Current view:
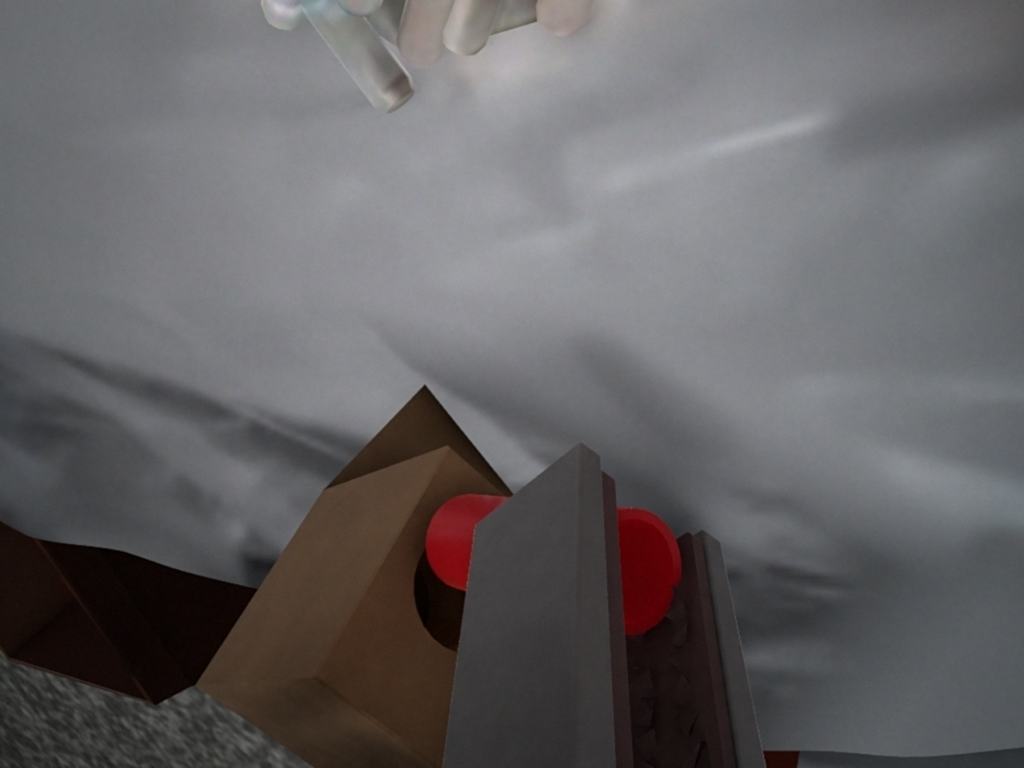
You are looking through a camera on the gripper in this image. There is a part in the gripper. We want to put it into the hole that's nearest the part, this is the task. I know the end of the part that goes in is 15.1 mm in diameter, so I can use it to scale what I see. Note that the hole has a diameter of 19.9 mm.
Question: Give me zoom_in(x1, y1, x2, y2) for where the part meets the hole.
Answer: zoom_in(210, 210, 730, 730)
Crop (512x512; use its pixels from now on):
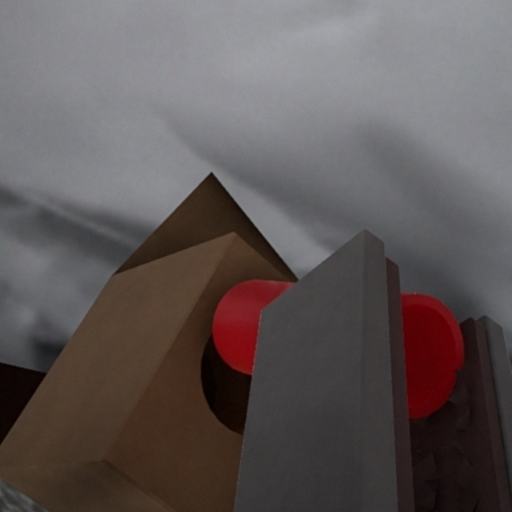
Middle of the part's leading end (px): (251, 325)
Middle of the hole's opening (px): (252, 374)
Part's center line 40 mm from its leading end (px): (396, 352)
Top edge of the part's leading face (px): (247, 279)
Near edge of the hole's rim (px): (201, 384)
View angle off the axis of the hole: 35°
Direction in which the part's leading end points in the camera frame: [-0.50, 0.05, 0.86]
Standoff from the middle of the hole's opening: 4.6 mm
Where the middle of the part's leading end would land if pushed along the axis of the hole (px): (235, 329)
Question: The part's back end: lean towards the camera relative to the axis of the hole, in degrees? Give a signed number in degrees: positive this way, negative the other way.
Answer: 9
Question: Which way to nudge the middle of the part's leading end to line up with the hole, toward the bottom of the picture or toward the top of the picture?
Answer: Down
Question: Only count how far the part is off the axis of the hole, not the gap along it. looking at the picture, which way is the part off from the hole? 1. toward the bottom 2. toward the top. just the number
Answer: 2
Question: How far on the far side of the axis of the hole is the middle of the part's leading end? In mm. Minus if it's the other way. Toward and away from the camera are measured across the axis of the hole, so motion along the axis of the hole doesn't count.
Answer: -1.6
